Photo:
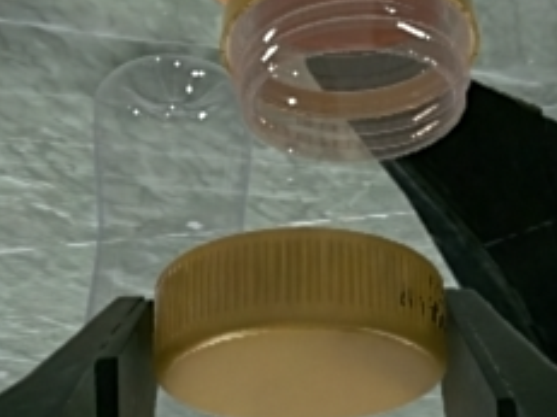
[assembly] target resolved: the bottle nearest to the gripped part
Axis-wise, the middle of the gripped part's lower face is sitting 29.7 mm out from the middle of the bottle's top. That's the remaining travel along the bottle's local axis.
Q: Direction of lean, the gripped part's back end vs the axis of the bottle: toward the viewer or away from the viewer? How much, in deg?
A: 4° toward

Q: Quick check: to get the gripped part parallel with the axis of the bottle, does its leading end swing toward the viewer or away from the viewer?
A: toward

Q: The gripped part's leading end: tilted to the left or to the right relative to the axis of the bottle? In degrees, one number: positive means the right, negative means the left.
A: 1

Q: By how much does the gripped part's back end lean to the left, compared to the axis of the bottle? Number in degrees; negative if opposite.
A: 1

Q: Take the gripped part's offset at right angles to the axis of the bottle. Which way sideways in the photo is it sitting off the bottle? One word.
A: left
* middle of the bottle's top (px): (353, 110)
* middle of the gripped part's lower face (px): (301, 295)
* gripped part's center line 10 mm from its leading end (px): (301, 361)
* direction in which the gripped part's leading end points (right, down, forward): [-0.04, -0.88, 0.47]
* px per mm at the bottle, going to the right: 6.5
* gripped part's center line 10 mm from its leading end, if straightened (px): (303, 363)
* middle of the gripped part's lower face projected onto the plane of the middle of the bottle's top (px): (295, 113)
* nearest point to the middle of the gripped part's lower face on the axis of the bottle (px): (363, 291)
